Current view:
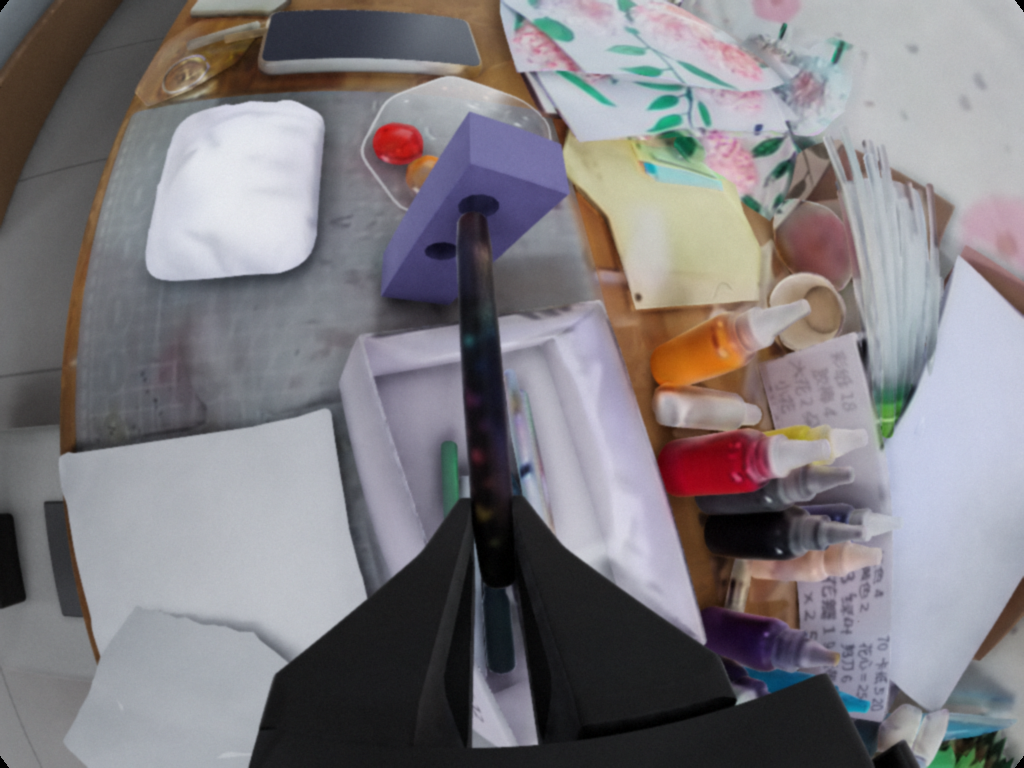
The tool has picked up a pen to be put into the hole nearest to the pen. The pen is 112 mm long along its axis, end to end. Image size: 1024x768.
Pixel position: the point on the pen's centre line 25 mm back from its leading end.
(476, 284)
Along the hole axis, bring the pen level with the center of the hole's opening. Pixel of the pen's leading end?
(471, 199)
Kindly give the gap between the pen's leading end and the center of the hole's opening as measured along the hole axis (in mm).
6.9 mm
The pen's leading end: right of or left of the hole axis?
left
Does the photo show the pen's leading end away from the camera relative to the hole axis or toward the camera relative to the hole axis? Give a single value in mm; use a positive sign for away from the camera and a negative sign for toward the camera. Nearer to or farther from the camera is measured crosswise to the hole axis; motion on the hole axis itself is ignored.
-4.4
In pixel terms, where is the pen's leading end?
(472, 216)
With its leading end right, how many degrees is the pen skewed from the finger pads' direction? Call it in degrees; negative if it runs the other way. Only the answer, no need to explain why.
-2
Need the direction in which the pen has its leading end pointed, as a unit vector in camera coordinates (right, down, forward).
[-0.09, -0.97, 0.22]
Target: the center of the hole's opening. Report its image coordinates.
(478, 206)
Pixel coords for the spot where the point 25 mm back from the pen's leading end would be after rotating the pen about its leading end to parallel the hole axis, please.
(474, 284)
